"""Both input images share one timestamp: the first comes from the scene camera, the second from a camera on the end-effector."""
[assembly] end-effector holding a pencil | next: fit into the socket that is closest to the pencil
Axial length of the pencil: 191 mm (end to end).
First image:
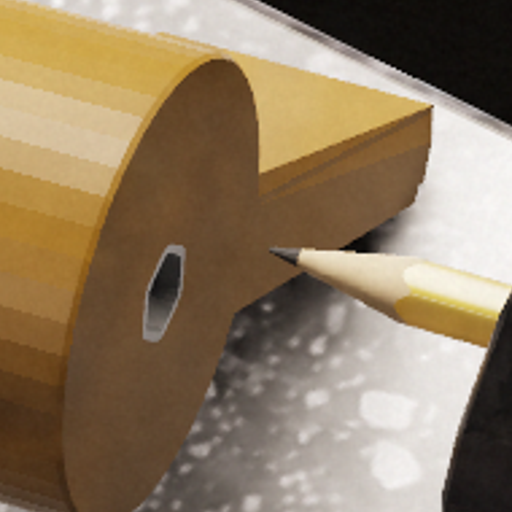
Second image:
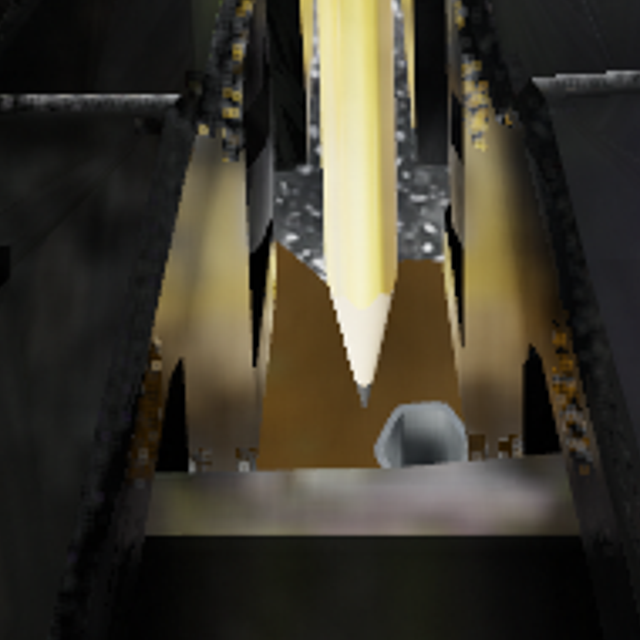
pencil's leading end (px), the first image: (269, 249)
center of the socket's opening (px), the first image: (163, 293)
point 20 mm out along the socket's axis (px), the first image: (345, 344)
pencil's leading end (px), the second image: (365, 405)
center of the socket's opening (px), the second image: (424, 447)
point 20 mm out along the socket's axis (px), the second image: (419, 287)
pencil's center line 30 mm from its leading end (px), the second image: (358, 152)
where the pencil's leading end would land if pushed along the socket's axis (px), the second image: (368, 482)
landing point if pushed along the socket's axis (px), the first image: (182, 225)

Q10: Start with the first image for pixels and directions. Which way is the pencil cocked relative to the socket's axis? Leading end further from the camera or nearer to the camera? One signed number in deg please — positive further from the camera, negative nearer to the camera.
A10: 1

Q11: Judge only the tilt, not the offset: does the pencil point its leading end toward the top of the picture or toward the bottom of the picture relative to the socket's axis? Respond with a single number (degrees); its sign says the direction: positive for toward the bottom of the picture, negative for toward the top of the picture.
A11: -1

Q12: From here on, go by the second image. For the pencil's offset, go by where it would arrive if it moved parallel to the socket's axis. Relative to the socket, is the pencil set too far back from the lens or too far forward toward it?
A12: Too far forward toward the lens, 3 mm.
